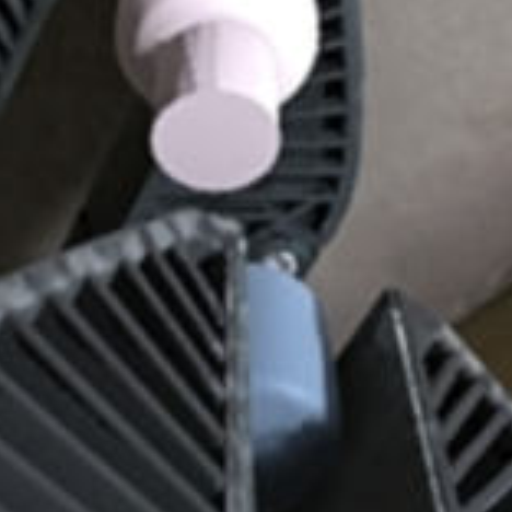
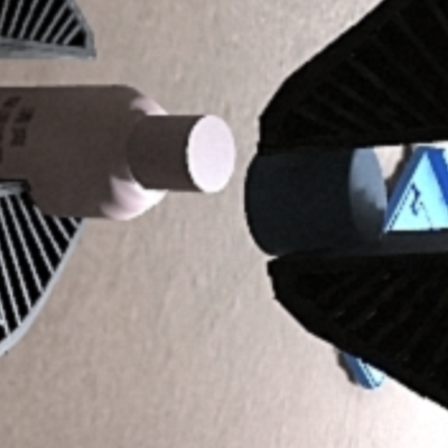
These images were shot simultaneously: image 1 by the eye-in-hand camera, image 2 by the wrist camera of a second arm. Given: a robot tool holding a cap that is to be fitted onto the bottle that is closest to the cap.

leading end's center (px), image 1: (239, 330)
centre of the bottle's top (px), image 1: (215, 142)
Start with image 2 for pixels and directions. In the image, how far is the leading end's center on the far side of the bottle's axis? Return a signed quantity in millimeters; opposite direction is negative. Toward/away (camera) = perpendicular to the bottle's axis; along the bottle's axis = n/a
-6.3
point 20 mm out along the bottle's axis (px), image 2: (327, 155)
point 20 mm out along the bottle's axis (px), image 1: (213, 307)
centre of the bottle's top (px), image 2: (212, 154)
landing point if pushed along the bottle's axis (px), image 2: (183, 199)
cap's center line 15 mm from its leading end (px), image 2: (368, 195)
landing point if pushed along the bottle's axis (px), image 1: (238, 217)
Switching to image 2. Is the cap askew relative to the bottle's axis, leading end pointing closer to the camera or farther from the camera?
closer
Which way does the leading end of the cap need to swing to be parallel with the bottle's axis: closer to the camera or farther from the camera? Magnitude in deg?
farther, 8°
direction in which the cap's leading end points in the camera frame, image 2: [-0.96, 0.05, 0.28]
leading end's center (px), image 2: (267, 202)
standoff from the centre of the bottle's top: 14.4 mm
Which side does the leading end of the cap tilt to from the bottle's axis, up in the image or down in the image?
down
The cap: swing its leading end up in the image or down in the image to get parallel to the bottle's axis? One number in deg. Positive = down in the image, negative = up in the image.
-5
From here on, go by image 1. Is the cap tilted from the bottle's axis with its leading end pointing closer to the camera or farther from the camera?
farther
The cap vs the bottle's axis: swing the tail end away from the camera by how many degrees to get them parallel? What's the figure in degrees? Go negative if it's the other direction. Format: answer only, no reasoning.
+9
